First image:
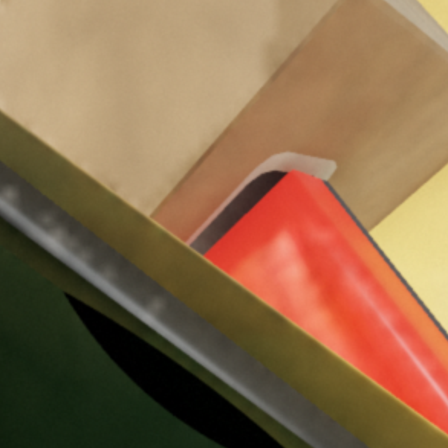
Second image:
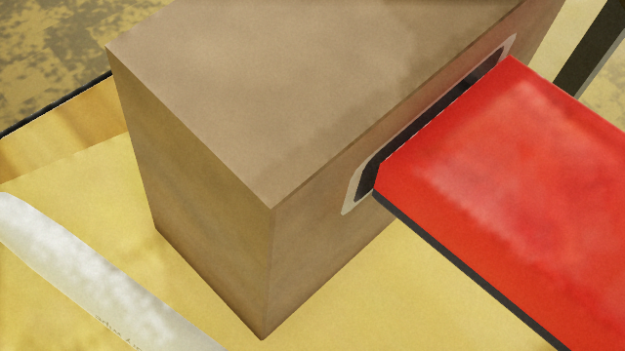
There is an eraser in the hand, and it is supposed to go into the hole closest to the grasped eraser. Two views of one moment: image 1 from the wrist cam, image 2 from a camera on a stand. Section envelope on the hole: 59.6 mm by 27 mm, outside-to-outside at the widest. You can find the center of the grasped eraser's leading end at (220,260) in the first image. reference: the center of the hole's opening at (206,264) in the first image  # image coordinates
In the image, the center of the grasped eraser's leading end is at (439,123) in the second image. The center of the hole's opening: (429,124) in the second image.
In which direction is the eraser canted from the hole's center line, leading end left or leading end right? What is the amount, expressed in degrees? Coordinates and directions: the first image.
Right, 0.7°

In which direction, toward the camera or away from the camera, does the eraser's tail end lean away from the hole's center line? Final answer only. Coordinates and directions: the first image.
Toward

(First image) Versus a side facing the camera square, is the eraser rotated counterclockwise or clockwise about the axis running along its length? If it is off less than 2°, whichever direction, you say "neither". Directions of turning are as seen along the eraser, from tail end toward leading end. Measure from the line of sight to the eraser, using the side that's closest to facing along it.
Counterclockwise

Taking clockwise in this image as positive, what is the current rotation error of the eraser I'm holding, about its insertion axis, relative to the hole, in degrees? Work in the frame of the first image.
+3.4°

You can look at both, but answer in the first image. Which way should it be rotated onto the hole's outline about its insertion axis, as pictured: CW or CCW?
CCW
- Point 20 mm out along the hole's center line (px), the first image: (254,335)
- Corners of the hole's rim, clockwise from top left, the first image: (262,168), (324,177), (166,331), (93,346)
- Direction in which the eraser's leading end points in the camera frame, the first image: [-0.52, -0.79, 0.34]
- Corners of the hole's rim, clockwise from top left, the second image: (365,162), (508,40), (481,93), (351,207)
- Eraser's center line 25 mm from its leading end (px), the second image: (509,175)
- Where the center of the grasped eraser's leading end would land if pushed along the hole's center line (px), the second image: (435,120)
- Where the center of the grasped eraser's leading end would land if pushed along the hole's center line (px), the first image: (217,255)
